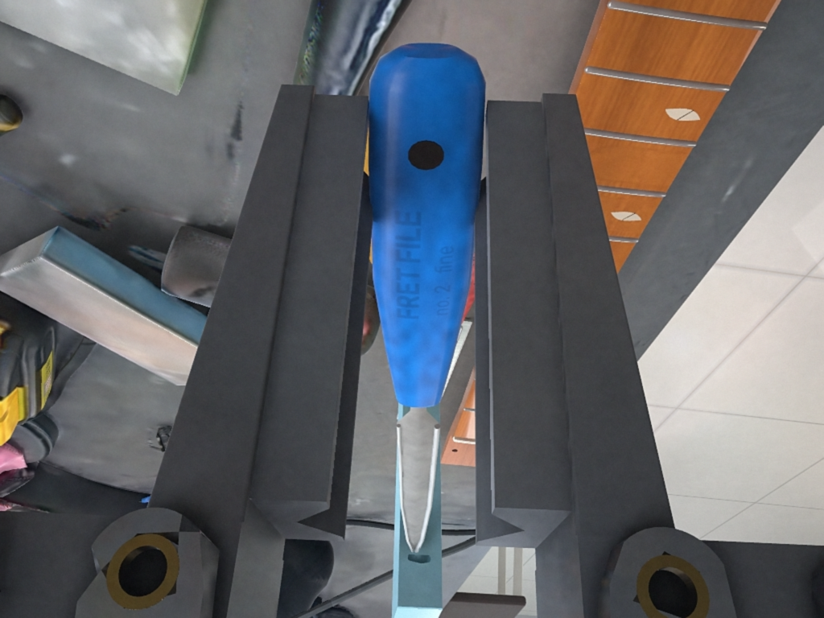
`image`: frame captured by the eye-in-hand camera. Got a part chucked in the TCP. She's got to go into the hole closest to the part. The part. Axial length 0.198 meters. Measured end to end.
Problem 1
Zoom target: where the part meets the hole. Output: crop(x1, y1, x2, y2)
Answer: crop(370, 490, 470, 590)
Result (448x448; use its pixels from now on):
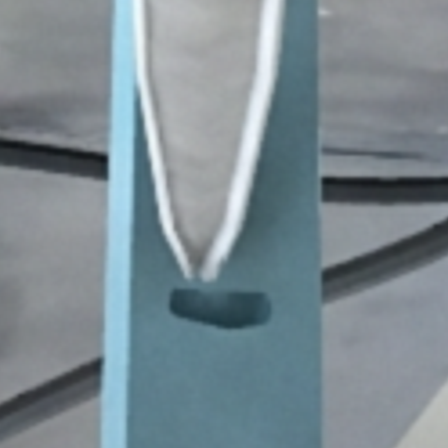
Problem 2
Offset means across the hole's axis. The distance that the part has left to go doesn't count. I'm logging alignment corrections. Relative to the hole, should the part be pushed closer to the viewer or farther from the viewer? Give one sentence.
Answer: It should be pushed closer to the viewer.
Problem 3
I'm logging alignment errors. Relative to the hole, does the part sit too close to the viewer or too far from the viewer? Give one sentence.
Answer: It sits too far from the viewer.
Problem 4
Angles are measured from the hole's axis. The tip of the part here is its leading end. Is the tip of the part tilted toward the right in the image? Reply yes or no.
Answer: yes
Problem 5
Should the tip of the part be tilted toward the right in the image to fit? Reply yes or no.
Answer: no
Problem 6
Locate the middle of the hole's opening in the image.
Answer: [220, 309]
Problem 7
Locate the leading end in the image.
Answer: [200, 272]
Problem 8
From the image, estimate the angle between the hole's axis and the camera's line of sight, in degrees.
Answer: 18°
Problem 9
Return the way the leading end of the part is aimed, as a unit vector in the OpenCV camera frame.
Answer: [0.00, 0.61, 0.79]
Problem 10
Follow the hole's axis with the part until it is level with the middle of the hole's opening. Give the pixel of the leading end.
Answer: [199, 275]
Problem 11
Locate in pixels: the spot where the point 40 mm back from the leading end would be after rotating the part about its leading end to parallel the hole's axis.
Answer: [256, 96]
